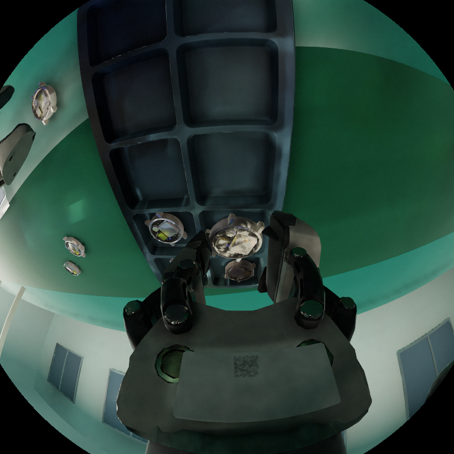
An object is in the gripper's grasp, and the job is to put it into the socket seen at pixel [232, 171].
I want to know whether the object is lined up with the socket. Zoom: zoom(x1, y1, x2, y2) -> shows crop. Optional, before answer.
zoom(110, 60, 350, 300)
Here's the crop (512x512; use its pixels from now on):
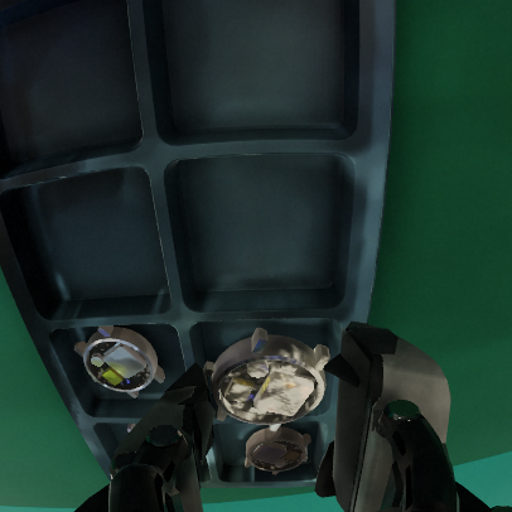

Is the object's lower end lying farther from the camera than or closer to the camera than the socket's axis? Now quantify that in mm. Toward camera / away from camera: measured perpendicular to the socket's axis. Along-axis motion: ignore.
farther, 32.9 mm

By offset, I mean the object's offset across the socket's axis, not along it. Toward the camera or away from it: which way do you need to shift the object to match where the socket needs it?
Toward

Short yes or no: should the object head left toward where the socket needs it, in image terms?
Yes

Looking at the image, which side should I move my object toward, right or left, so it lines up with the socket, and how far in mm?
Left, 0.7 mm

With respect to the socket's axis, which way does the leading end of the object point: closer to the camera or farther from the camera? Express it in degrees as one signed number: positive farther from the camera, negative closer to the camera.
-5

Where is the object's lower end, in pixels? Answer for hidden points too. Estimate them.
(268, 371)

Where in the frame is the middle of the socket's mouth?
(261, 238)

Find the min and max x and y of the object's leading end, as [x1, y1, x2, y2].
[214, 332, 321, 403]

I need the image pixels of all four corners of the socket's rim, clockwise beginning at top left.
(162, 161), (355, 154), (342, 308), (186, 312)

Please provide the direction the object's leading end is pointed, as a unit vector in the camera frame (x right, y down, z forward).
[0.00, -0.72, 0.69]

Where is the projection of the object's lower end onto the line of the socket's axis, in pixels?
(263, 287)

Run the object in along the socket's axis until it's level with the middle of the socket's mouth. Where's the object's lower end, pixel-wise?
(266, 313)

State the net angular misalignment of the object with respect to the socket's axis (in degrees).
5°

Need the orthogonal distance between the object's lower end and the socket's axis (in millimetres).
32.9 mm
